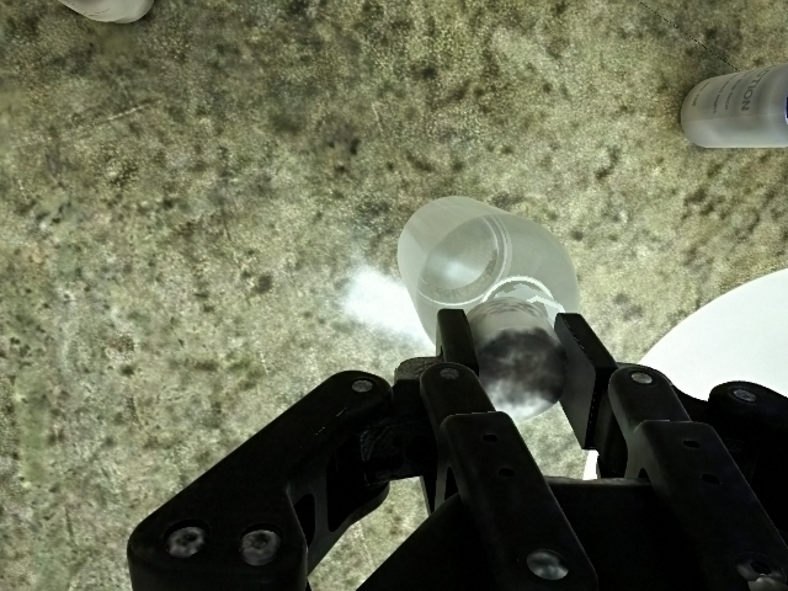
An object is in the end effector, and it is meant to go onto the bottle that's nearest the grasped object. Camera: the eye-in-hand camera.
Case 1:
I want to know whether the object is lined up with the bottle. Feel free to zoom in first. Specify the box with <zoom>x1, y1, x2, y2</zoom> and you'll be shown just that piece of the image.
<zoom>360, 220, 620, 480</zoom>
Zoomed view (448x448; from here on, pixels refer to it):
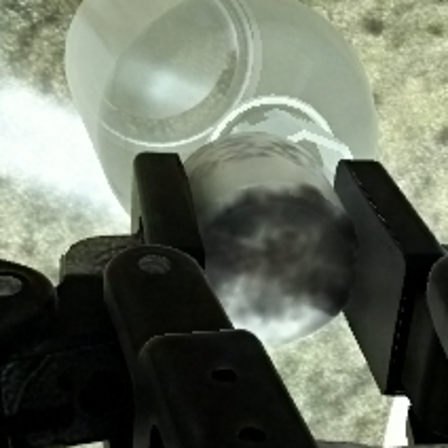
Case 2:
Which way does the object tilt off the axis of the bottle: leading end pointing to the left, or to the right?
right
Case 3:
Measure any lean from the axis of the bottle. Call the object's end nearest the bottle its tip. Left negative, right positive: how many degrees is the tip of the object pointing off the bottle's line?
4°
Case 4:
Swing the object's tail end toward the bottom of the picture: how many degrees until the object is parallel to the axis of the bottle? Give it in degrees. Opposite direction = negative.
-8
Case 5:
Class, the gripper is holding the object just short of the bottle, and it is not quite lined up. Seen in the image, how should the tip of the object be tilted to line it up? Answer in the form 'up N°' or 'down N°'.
down 8°
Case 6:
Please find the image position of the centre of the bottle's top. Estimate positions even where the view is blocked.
(301, 193)
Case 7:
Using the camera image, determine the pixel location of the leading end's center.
(247, 209)
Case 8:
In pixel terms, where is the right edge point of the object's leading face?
(331, 210)
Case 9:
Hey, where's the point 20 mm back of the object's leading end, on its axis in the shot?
(268, 265)
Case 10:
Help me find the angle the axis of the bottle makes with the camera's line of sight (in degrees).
23 degrees
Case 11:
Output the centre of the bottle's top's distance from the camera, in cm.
19.1 cm
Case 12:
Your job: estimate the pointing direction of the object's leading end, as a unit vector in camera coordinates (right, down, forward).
[0.01, -0.35, 0.94]
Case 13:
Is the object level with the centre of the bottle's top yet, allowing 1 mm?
no
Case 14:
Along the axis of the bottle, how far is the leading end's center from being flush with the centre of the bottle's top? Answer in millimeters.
10.1 mm
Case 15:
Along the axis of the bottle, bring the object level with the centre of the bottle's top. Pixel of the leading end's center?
(234, 193)
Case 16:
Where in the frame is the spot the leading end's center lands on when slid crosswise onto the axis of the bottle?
(318, 209)
